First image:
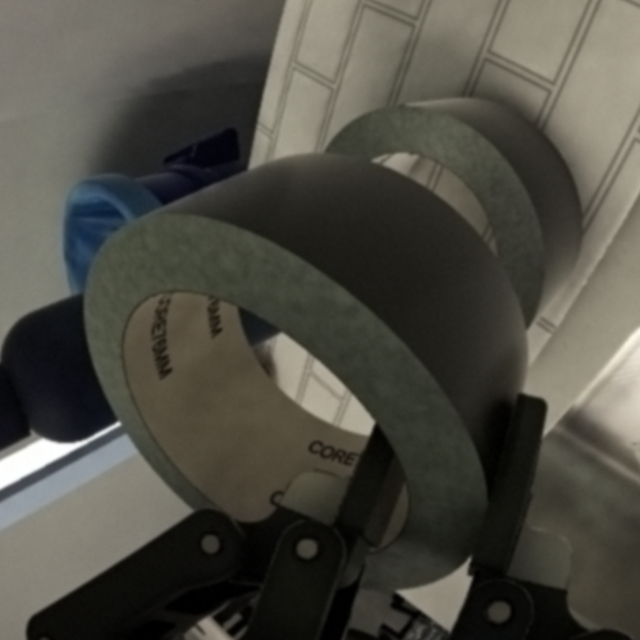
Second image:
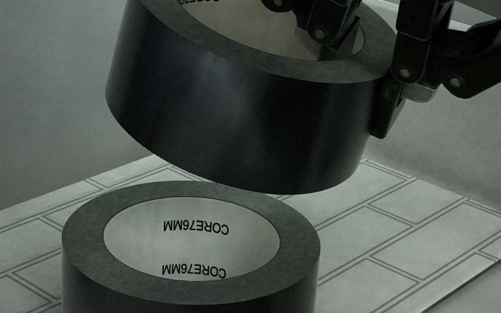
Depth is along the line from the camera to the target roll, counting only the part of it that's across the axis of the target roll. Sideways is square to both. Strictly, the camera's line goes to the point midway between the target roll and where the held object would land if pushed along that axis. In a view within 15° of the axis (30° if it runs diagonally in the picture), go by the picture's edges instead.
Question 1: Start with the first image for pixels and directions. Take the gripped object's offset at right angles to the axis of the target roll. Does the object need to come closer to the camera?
No.
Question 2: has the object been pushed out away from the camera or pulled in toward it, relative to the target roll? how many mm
pulled in toward the camera, 11.4 mm
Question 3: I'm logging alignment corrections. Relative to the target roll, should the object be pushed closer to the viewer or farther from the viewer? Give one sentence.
It should be pushed farther from the viewer.
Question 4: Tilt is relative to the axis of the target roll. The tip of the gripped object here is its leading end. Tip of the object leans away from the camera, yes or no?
Yes
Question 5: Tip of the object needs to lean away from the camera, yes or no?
No
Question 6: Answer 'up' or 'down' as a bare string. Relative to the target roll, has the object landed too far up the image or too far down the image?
down
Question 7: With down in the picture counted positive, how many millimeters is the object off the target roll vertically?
14.2 mm
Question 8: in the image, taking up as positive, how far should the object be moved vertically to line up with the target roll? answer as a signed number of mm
+14.2 mm
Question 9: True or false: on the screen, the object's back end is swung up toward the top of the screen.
False
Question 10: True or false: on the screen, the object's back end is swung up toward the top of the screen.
False
